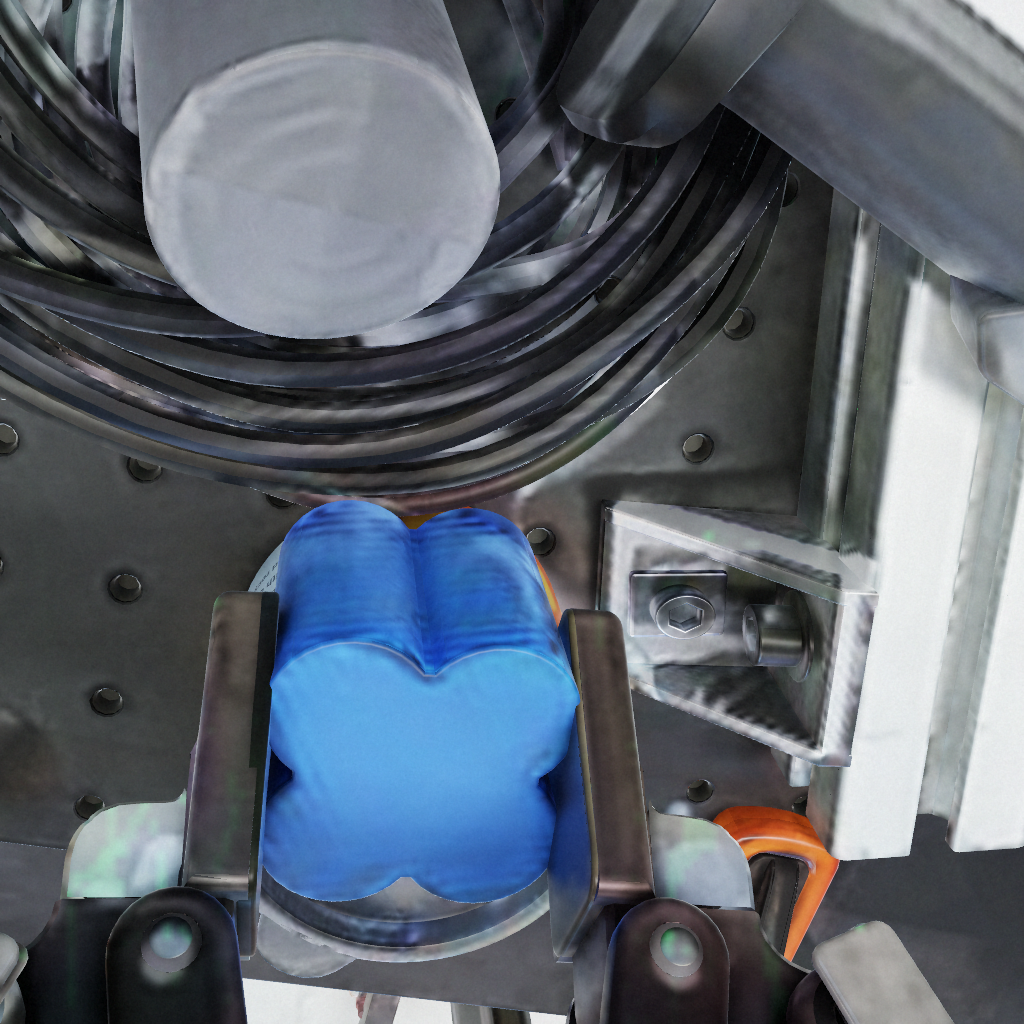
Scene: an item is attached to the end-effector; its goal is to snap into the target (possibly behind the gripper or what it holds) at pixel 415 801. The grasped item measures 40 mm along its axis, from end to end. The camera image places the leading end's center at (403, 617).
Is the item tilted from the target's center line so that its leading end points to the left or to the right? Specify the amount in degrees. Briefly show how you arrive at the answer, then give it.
Leading end at (403, 617)
30 mm back along its center line: (413, 732)
If it were straight, that would be at (414, 729)
The difference has a component of 1.6 px to the left
At about 8.06 px/mm, that's 1.6 / 8.06 = 0.2 mm
Its rear end leans asin(0.2 / 30) = 0° that way
Answer: 0°

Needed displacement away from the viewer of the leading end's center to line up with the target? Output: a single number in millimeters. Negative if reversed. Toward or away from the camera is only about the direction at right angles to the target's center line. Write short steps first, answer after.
Leading end at (403, 617), target at (415, 801)
Gap along the axis ≈ 1.2 mm
Pushed straight in, it lands at (402, 614)
Its miss has a component of 187.8 px toward the viewer
Scale that way ≈ 5.57 px/mm
Offset = 187.8 / 5.57 = 33.7 mm
Answer: 33.7

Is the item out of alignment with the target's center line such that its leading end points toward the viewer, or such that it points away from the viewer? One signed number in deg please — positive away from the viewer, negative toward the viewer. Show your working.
Leading end at (403, 617)
30 mm back along its center line: (413, 732)
If it were straight, that would be at (414, 729)
The difference has a component of 2.5 px away from the viewer
At about 6.81 px/mm, that's 2.5 / 6.81 = 0.4 mm
Its rear end leans asin(0.4 / 30) = 1° that way, so its leading end points toward the viewer
Answer: -1
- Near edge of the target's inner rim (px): (399, 643)
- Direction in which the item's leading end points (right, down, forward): [-0.13, -0.40, 0.91]
